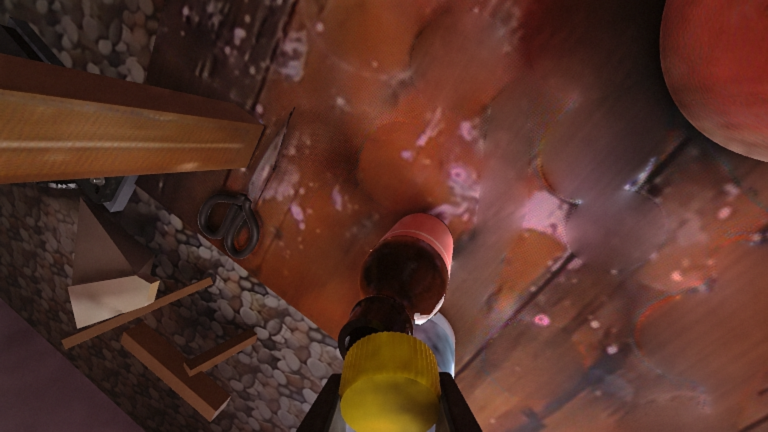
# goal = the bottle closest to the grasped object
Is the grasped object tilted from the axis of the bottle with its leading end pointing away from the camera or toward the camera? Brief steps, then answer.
Leading end at (390, 366)
10 mm back along its center line: (390, 396)
If it were straight, that would be at (381, 391)
The difference has a component of 1.8 px away from the camera
At about 2.56 px/mm, that's 1.8 / 2.56 = 0.7 mm
Its rear end leans asin(0.7 / 10) = 4° that way, so its leading end points toward the camera
Answer: Toward
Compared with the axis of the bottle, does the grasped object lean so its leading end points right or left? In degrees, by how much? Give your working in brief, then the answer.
Leading end at (390, 366)
10 mm back along its center line: (390, 396)
If it were straight, that would be at (381, 391)
The difference has a component of 9.8 px right
At about 3.44 px/mm, that's 9.8 / 3.44 = 2.8 mm
Its rear end leans asin(2.8 / 10) = 16° that way, so its leading end points left
Answer: 16 deg left
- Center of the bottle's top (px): (369, 349)
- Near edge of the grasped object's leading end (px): (406, 333)
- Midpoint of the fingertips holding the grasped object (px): (390, 384)
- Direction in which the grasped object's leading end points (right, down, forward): [0.03, -0.38, 0.93]
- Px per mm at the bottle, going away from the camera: 2.2
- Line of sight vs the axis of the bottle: 43 deg
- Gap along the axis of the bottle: 5.3 mm
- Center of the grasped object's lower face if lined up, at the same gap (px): (364, 360)
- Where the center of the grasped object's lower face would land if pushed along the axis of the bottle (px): (394, 355)
